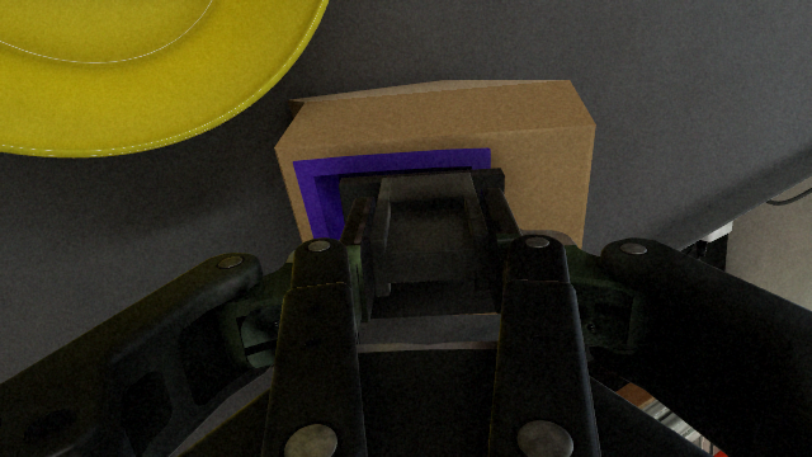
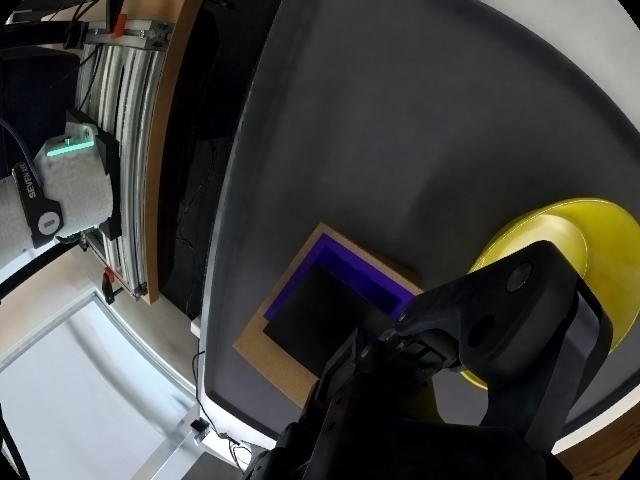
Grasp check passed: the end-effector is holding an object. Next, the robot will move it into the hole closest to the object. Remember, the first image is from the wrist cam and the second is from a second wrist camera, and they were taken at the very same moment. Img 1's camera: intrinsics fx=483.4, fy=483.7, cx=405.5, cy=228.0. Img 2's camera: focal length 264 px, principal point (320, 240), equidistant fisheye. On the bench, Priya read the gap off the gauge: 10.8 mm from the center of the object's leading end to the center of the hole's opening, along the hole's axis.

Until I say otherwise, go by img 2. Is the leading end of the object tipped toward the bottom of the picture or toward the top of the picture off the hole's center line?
up
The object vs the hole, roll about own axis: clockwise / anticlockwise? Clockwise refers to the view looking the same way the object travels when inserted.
clockwise
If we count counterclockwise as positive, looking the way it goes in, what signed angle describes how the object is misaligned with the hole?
-2°
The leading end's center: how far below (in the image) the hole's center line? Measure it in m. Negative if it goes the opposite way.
0.0106
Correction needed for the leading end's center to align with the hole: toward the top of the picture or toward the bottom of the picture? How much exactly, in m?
0.0106 m up
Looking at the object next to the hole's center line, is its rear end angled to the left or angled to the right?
right
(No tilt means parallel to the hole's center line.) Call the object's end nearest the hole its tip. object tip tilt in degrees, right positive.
-6
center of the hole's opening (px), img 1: (401, 238)
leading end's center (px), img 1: (425, 247)
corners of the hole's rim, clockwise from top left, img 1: (313, 175), (472, 165), (477, 293), (344, 297)
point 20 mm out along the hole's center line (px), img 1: (396, 269)
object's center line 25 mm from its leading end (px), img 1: (426, 280)
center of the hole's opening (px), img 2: (336, 309)
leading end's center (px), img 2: (326, 326)
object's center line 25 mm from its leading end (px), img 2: (320, 339)
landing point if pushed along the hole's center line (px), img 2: (330, 325)
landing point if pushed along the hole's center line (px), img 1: (426, 231)
